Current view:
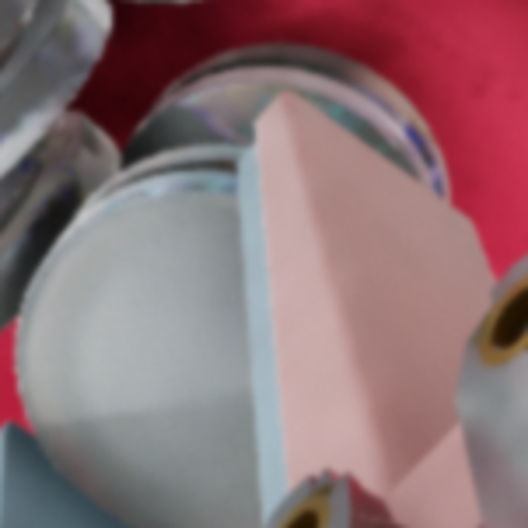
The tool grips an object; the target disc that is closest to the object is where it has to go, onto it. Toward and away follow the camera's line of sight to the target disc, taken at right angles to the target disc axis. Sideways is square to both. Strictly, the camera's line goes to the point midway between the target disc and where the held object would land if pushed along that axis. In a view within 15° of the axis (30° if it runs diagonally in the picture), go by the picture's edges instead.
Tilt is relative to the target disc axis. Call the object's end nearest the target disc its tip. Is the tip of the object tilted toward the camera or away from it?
away
